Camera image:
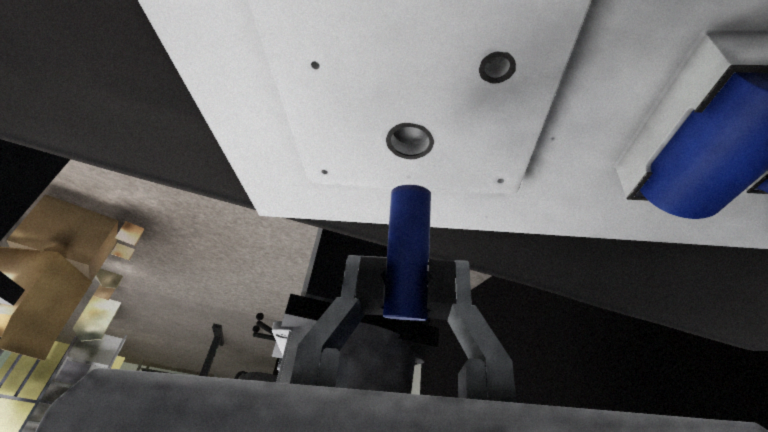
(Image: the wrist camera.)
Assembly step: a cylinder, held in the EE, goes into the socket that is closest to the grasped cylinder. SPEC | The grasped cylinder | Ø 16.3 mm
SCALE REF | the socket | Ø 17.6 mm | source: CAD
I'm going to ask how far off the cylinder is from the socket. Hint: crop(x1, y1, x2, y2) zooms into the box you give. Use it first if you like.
crop(230, 120, 510, 400)
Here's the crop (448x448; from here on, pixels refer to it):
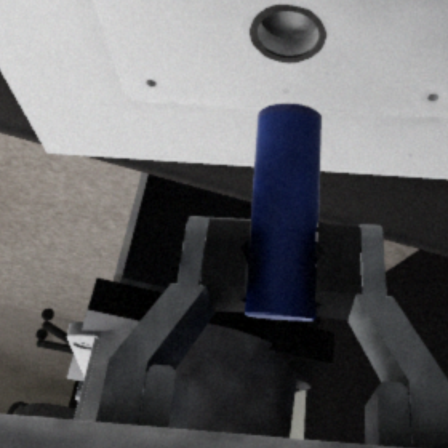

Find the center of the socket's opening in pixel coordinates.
(287, 35)

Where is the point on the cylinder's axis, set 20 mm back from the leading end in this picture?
(286, 191)

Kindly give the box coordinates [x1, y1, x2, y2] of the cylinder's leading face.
[257, 102, 321, 127]

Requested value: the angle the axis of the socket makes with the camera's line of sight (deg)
43

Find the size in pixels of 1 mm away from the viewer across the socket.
2.6

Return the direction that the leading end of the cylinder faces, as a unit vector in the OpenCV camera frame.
[0.07, -0.94, 0.32]

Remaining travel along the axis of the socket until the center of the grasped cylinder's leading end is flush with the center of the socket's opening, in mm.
30.7 mm

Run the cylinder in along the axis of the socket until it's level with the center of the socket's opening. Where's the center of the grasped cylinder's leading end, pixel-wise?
(297, 32)

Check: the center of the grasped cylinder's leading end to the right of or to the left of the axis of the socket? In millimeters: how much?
2.6 mm right

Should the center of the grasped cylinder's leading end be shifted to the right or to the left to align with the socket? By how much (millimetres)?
2.6 mm left

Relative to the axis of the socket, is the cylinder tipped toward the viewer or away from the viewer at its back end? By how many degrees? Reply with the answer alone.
17 degrees away

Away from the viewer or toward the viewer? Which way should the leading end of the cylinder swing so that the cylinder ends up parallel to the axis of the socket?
away

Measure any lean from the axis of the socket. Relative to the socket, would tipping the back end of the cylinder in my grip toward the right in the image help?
No

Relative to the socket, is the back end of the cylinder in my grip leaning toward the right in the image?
Yes
